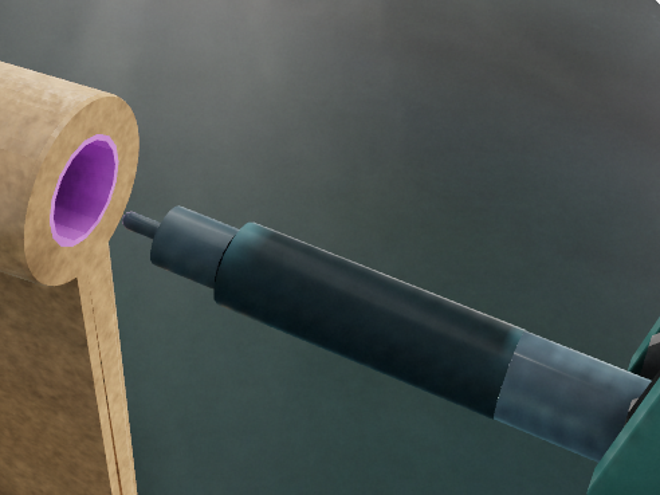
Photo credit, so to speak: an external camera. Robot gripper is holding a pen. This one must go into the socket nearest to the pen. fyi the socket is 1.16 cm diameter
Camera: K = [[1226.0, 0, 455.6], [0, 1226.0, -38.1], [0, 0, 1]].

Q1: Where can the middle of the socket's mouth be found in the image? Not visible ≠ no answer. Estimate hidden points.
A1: (85,190)

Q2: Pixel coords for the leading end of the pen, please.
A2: (123,217)

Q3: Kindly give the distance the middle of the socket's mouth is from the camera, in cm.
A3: 14.6 cm

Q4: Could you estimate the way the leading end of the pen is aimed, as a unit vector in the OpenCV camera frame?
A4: [-0.92, -0.30, 0.23]

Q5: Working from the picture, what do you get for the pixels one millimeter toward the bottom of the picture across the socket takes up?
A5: 9.2

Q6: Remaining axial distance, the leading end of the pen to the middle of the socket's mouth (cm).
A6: 0.63 cm

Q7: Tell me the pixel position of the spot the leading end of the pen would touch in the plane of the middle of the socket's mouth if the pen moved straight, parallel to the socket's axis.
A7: (74,201)

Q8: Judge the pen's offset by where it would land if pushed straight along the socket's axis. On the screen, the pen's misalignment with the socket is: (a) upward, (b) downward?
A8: (b) downward

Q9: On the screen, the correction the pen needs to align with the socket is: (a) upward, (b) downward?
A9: (a) upward

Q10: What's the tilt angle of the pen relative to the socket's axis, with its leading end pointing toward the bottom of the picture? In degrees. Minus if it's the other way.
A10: -4

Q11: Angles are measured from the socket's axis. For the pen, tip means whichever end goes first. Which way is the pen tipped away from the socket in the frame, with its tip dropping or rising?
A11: rising

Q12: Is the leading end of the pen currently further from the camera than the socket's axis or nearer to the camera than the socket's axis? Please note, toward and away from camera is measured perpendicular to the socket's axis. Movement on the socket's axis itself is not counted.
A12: nearer

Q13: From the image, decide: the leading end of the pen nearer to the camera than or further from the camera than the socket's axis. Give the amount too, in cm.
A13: nearer, 0.15 cm

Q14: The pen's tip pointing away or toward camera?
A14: toward
